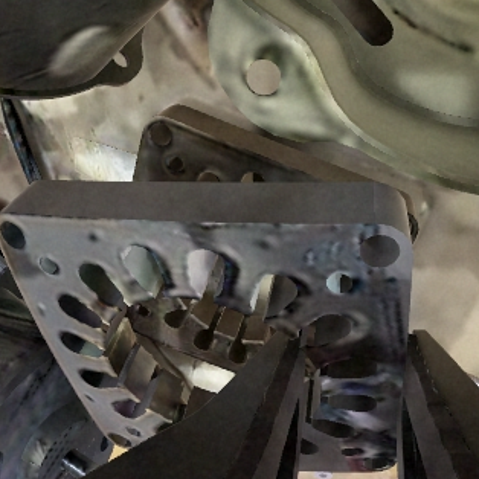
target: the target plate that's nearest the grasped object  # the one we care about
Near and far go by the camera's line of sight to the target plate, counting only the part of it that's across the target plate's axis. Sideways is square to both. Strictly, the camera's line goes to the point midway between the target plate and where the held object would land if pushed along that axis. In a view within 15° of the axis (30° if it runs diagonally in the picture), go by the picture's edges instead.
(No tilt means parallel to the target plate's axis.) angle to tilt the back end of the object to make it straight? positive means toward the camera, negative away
+5°
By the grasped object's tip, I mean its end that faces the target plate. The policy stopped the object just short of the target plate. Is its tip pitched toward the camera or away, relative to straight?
Its tip is pitched toward the camera.
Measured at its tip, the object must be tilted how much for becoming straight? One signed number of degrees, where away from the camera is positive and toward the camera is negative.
+5°
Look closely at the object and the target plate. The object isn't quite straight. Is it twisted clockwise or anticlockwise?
anticlockwise
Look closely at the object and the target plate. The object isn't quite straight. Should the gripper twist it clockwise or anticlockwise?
clockwise
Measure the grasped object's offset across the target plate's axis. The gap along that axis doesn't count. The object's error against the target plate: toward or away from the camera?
Toward
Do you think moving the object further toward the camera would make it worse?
Yes
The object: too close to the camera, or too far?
Too close
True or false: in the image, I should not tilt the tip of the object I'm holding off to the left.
True
